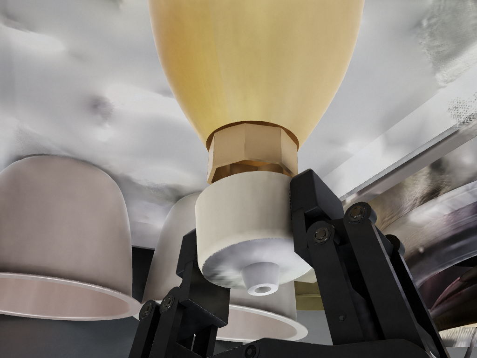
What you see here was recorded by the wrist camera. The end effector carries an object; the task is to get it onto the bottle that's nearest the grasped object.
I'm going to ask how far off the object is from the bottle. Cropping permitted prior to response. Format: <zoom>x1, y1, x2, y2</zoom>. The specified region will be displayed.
<zoom>150, 110, 380, 340</zoom>
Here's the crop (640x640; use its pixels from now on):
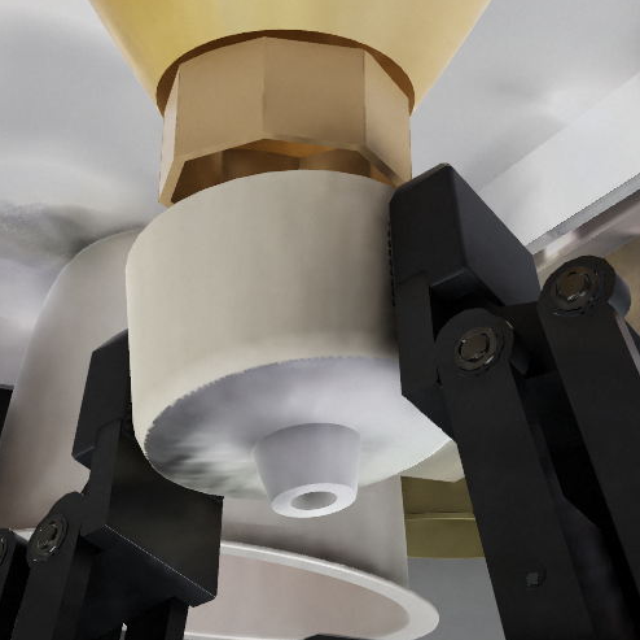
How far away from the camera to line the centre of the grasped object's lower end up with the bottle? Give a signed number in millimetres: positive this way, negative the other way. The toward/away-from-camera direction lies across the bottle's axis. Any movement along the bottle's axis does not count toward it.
0
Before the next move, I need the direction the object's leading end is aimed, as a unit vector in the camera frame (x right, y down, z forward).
[-0.09, -0.80, 0.60]
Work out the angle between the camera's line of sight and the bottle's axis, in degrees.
63°
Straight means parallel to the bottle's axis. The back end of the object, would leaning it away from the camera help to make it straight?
Yes
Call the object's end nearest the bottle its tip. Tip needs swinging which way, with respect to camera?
Toward the camera.
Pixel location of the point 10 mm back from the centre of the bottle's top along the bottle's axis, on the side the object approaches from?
(281, 270)
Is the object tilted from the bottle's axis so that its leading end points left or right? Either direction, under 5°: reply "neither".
left
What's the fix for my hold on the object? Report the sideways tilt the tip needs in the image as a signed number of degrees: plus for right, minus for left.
7°
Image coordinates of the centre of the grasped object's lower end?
(279, 256)
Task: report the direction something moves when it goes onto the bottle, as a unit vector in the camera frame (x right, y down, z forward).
[0.03, -0.89, 0.45]
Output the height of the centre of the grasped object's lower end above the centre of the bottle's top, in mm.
8 mm
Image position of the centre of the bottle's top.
(283, 195)
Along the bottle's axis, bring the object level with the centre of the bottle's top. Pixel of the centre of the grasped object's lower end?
(280, 194)
